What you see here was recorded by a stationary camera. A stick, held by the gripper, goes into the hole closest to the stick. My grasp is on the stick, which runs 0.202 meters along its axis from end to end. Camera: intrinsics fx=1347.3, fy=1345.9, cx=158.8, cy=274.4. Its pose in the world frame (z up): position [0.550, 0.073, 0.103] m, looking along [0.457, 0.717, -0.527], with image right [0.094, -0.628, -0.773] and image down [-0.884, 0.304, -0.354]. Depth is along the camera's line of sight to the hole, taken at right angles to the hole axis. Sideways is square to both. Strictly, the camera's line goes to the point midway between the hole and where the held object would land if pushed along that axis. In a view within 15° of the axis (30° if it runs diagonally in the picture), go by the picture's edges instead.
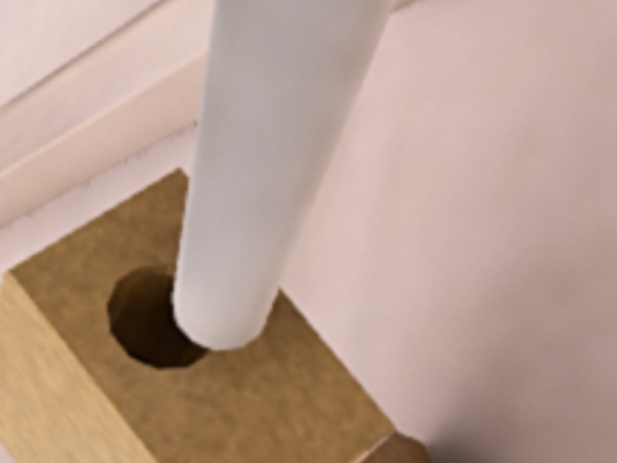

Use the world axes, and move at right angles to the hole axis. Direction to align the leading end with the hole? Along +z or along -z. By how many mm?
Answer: 4 mm +z

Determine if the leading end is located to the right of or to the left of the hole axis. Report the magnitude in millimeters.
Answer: 4 mm right

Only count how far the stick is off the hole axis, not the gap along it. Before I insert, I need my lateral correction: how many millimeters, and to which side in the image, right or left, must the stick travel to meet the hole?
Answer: 4 mm, left

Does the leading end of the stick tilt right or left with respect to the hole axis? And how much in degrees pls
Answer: 7° right

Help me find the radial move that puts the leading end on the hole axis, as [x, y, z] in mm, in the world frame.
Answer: [-0.2, 1.8, 3.6]

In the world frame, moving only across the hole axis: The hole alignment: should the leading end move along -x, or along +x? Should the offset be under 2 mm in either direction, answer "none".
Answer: none

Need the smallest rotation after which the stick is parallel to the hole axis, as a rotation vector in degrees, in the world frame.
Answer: [8, 0, 0]

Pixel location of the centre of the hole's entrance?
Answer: (164, 315)

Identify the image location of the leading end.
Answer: (220, 306)

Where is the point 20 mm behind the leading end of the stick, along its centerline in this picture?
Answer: (253, 184)

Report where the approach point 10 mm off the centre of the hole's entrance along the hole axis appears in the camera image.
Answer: (191, 263)

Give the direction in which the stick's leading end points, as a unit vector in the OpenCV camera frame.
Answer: [-0.07, 0.45, 0.89]

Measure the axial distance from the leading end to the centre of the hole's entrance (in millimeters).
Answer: 3

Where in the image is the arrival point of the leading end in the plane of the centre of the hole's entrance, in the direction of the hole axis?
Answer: (210, 322)

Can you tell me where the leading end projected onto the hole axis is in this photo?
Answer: (172, 299)
